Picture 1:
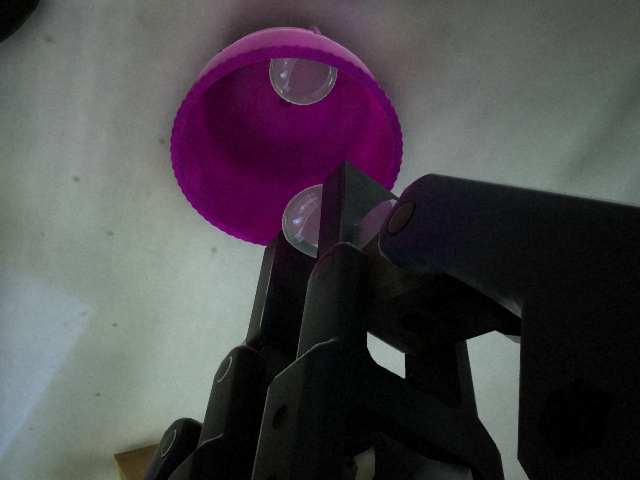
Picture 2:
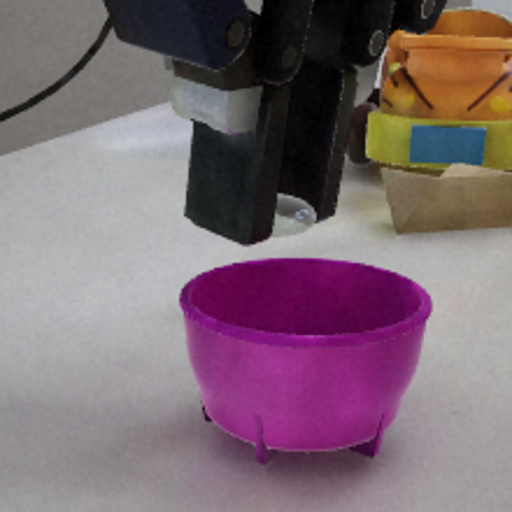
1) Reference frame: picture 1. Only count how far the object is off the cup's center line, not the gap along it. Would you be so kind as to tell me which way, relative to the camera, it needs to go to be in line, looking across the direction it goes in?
Toward the camera
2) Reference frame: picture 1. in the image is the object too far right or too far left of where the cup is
too far right
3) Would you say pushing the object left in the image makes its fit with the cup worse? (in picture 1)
No
